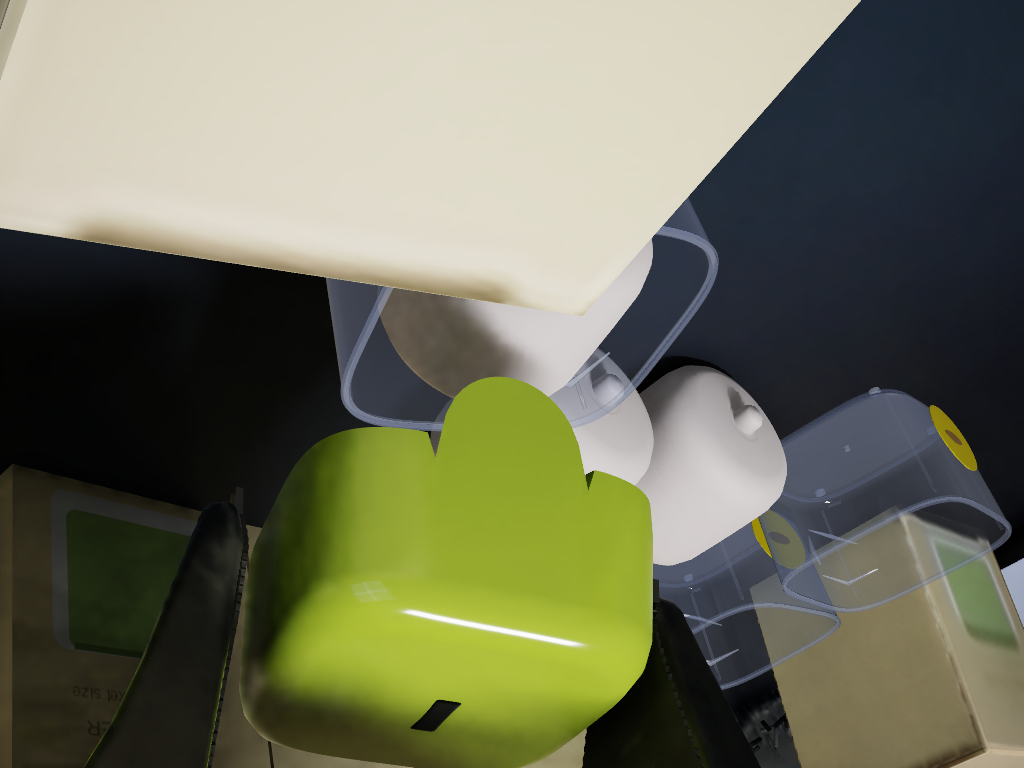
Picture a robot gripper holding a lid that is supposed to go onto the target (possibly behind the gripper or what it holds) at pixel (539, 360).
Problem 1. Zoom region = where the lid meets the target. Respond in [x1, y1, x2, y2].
[130, 188, 710, 768]
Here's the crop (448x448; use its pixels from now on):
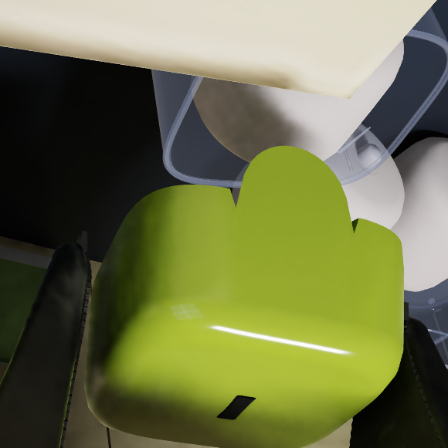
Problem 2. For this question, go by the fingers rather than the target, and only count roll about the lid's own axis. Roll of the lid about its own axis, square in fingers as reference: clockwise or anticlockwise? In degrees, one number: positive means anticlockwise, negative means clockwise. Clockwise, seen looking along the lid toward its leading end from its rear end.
0.2
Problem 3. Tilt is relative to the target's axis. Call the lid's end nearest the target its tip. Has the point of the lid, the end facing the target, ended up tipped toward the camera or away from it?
Away from it
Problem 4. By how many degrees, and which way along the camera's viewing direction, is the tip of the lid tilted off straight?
4.1° away from the camera
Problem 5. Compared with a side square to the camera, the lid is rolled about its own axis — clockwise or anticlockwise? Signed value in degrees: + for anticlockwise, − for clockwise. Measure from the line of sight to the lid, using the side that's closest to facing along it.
-18.5
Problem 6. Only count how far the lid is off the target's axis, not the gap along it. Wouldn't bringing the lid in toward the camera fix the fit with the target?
No
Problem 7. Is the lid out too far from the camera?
No
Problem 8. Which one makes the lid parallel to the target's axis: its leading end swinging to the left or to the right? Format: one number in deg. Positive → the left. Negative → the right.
12.8
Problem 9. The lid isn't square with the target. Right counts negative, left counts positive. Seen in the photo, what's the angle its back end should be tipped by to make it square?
-12.8°
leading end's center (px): [243, 224]
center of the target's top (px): [316, 133]
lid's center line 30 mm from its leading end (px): [236, 403]
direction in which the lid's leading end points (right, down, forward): [0.00, -0.81, 0.59]
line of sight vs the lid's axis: 58.3°
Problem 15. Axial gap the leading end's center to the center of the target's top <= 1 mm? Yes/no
no
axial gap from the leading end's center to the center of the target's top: 16.0 mm
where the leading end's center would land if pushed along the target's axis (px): [224, 145]
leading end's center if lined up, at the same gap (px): [339, 209]
